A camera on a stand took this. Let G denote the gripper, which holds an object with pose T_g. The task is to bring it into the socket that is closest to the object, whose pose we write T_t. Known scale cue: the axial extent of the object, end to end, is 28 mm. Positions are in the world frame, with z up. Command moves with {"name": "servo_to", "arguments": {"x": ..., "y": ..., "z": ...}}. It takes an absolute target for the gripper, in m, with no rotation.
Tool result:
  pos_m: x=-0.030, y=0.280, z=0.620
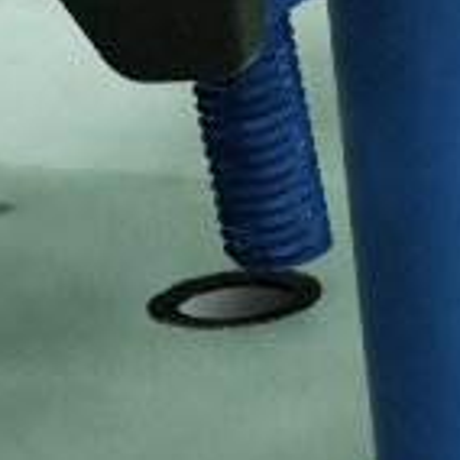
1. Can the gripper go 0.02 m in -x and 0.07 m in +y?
{"name": "servo_to", "arguments": {"x": -0.050, "y": 0.350, "z": 0.620}}
